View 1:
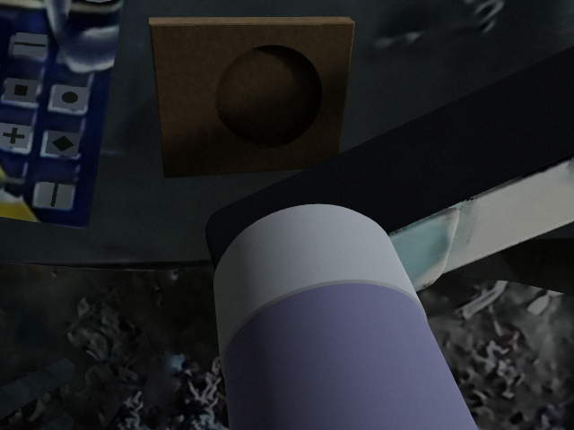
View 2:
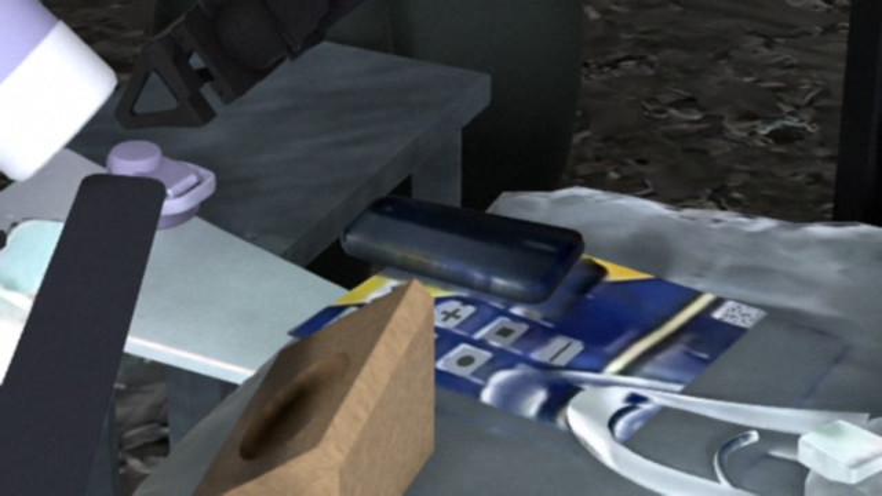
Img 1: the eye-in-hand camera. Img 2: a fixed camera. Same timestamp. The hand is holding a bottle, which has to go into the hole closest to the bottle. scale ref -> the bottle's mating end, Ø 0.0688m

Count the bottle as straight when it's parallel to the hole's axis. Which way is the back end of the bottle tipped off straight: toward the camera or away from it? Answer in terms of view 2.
The back end is tipped away from the camera.
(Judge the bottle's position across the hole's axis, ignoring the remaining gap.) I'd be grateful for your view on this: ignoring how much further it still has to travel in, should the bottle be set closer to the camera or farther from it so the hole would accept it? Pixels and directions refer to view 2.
closer
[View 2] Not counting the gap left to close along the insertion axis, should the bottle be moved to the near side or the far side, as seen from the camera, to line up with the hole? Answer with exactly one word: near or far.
near
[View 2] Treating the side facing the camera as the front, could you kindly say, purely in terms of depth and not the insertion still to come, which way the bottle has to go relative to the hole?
Toward the front
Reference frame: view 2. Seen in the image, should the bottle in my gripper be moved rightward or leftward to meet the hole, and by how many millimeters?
Leftward, 13 mm
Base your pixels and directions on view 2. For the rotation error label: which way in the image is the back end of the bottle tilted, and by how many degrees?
Left, 3°
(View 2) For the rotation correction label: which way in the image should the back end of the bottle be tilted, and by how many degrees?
Right, 3°
